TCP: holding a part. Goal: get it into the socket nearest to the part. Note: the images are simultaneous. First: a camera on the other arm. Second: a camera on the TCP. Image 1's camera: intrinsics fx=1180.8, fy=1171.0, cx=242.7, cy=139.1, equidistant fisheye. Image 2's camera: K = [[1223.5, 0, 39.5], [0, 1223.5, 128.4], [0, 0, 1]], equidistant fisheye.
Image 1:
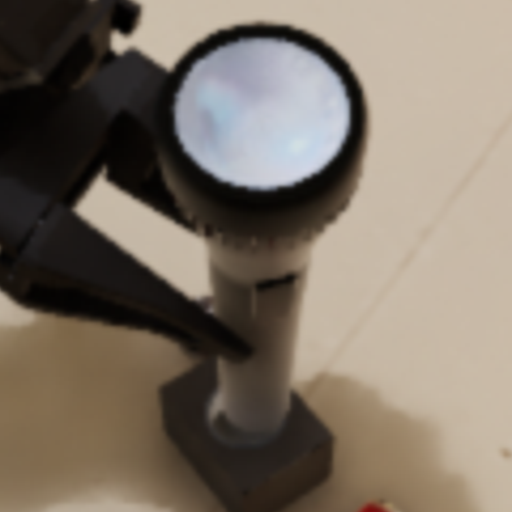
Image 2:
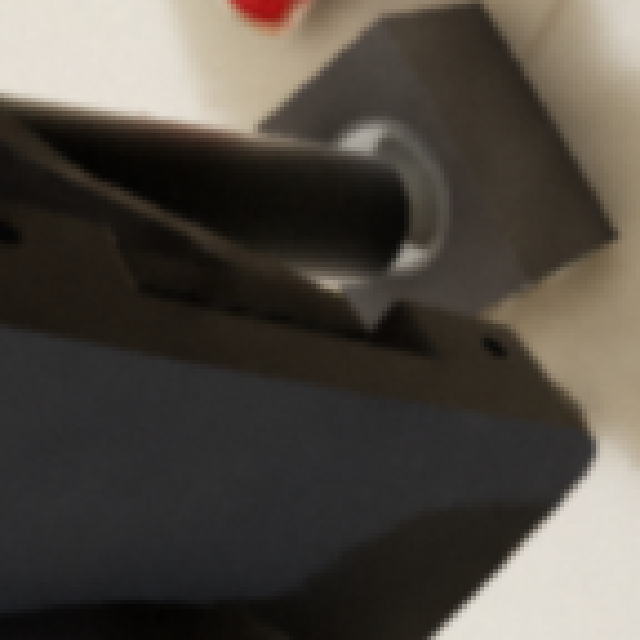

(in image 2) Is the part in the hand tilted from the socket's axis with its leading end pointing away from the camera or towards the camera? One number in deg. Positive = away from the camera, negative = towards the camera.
5.8

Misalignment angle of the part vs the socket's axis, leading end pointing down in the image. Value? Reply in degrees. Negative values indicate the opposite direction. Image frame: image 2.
14.2

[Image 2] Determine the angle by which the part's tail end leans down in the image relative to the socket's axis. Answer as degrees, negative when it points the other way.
-14.2

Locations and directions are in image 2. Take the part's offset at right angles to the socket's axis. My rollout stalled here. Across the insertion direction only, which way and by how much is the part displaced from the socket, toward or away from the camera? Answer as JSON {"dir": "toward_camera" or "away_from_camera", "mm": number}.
{"dir": "away_from_camera", "mm": 5.0}

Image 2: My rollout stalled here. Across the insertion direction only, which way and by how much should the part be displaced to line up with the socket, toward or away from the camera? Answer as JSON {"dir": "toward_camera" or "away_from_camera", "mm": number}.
{"dir": "toward_camera", "mm": 5.0}
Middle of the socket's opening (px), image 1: [246, 413]
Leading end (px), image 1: [255, 400]
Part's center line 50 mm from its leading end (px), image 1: [256, 366]
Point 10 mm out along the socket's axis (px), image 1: [246, 401]
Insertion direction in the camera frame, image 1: [0.01, 0.68, 0.74]
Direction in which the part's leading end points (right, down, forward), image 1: [0.00, 0.46, 0.89]
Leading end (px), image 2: [356, 217]
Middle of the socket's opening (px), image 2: [382, 197]
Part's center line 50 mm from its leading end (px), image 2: [189, 201]
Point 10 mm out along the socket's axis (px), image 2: [353, 207]
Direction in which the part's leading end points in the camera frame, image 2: [0.78, 0.11, 0.62]
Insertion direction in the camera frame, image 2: [0.79, -0.16, 0.60]
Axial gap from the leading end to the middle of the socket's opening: 3.9 mm
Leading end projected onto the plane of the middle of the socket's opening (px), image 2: [368, 213]
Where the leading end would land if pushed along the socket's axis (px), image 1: [255, 404]

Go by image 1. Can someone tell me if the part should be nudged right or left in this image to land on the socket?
It should be nudged left.

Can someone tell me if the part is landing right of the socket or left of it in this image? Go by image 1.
It's landing right of it.
